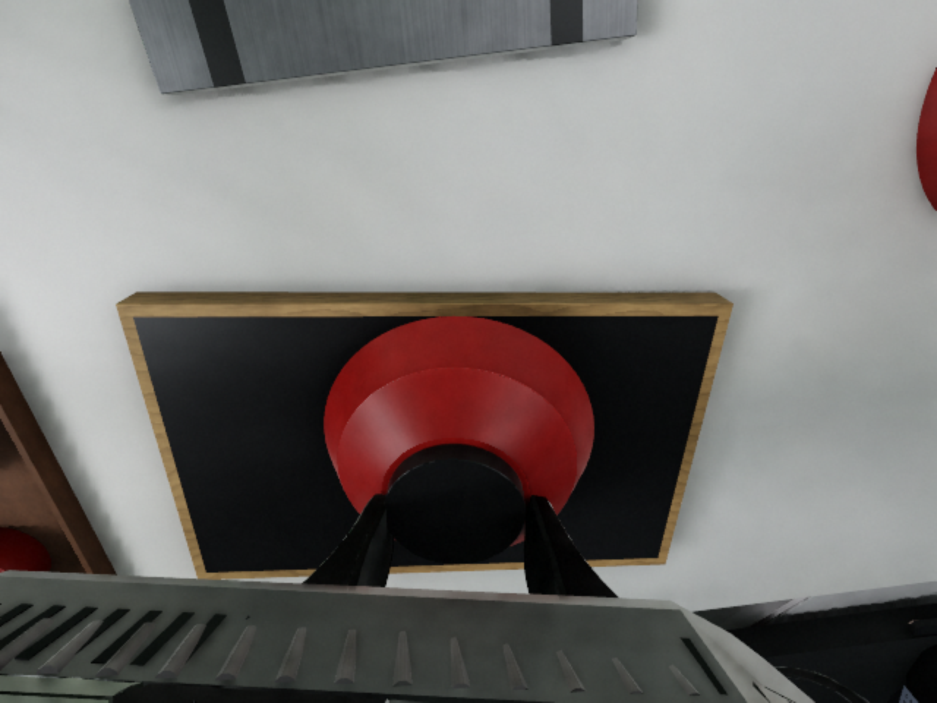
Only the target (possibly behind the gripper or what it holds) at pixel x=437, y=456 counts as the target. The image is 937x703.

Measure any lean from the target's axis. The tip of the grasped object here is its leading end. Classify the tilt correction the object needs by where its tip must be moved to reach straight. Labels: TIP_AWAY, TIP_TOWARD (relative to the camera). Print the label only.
TIP_AWAY

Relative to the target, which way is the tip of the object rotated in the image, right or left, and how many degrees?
Right, 4 degrees

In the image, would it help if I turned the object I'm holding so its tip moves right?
No

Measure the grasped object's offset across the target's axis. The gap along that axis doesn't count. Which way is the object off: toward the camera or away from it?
Toward the camera, 18 mm.

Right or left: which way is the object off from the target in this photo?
It's off to the right.

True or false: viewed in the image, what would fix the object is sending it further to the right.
False

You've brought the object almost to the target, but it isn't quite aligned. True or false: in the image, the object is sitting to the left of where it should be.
False
